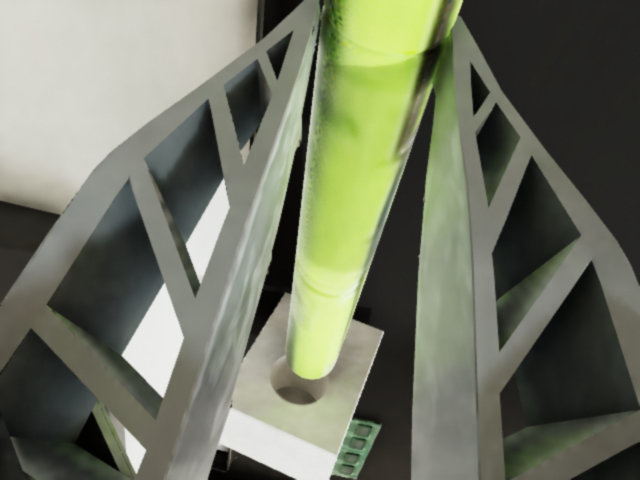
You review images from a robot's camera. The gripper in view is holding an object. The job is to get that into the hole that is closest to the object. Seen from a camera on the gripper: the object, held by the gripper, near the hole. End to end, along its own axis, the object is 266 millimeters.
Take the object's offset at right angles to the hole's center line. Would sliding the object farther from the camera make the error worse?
Yes
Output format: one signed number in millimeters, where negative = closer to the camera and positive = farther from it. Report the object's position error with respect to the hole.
6.4
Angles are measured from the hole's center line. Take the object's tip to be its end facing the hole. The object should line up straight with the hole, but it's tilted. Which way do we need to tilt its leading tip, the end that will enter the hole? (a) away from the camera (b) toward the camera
b
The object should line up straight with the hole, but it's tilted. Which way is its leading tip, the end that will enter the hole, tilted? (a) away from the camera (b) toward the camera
a
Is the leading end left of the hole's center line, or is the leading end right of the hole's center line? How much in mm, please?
right, 2.5 mm
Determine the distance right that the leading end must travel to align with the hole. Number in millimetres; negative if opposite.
-2.5
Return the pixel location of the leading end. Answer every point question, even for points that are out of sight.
[311, 355]
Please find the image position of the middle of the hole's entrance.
[299, 377]
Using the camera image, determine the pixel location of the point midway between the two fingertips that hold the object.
[376, 46]
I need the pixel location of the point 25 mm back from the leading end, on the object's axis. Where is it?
[317, 327]
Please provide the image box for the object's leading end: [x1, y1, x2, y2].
[286, 331, 336, 380]
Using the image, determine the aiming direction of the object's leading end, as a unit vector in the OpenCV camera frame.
[-0.10, 0.55, 0.83]
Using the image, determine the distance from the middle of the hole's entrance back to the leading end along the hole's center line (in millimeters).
6.0 mm
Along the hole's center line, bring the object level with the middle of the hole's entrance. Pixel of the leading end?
[309, 364]
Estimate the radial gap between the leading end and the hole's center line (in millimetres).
6.9 mm
